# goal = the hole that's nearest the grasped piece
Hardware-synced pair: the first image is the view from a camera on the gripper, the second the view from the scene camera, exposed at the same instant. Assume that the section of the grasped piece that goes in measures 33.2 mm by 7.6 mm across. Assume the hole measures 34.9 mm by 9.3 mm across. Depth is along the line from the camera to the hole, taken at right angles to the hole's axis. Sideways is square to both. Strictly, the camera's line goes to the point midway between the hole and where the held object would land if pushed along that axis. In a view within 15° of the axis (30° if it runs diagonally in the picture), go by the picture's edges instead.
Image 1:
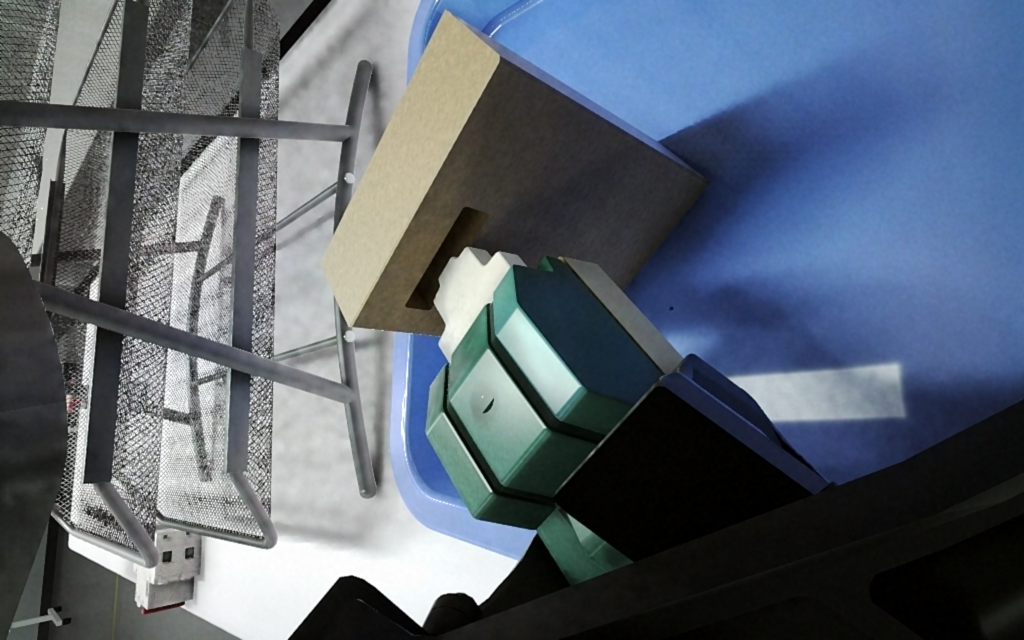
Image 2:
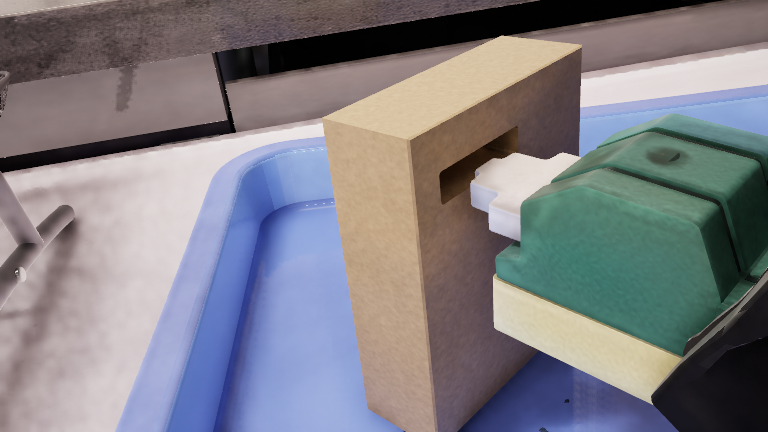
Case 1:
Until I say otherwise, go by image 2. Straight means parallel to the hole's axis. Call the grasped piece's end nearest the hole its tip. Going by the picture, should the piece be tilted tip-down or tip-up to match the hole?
tip-down
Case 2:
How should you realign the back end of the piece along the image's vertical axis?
Tilt it up
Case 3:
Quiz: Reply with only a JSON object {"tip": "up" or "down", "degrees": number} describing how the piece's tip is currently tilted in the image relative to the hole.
{"tip": "up", "degrees": 2}
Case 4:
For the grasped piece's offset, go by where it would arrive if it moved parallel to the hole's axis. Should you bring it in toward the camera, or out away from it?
In toward the camera
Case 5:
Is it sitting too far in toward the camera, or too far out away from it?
Too far out away from it
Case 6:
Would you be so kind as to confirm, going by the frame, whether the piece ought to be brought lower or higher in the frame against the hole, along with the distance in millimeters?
Higher, 2.9 mm
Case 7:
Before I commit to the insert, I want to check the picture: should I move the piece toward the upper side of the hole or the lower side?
Move it toward the upper side in the picture.
